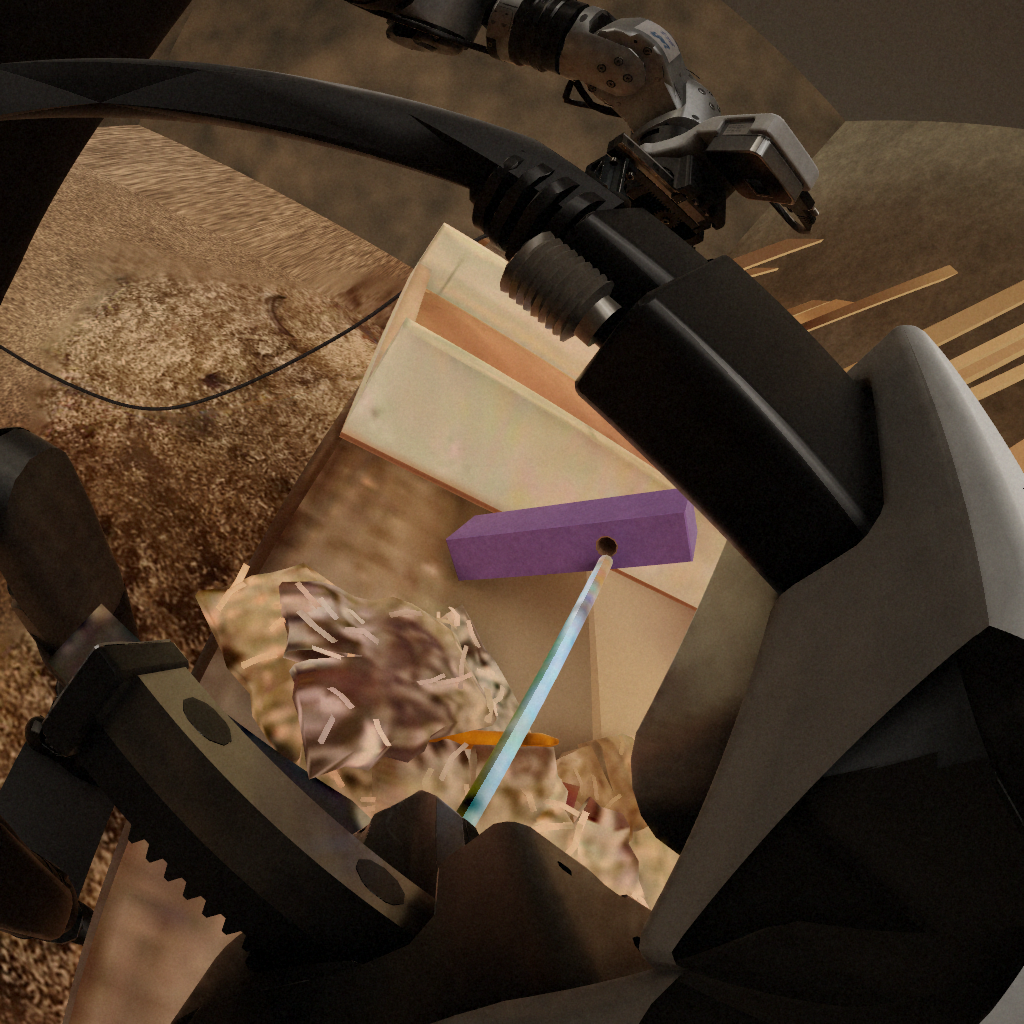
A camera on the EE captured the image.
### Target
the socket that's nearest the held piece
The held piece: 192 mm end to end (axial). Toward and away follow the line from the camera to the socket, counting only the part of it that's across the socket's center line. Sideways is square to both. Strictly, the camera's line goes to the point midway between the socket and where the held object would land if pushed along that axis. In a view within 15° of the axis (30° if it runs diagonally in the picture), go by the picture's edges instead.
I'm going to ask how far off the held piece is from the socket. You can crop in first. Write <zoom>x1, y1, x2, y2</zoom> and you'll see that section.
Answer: <zoom>560, 510, 660, 610</zoom>
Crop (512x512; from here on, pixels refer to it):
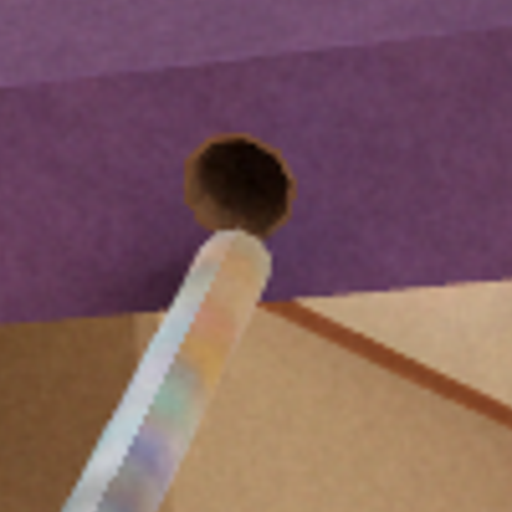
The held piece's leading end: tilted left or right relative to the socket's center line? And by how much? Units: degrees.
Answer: 0°
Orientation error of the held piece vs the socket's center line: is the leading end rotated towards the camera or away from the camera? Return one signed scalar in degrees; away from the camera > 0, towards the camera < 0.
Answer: 2
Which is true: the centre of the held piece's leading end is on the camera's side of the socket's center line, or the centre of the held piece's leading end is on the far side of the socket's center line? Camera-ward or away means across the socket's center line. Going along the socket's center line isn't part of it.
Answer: far side
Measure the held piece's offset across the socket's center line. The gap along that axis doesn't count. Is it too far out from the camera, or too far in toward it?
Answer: Too far out from the camera, 5.0 mm.
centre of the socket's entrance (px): (238, 187)
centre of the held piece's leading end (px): (239, 255)
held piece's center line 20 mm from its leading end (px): (190, 352)
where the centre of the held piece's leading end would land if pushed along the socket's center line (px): (243, 246)
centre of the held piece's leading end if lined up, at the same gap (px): (234, 196)
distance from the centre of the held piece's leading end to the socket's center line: 5.8 mm
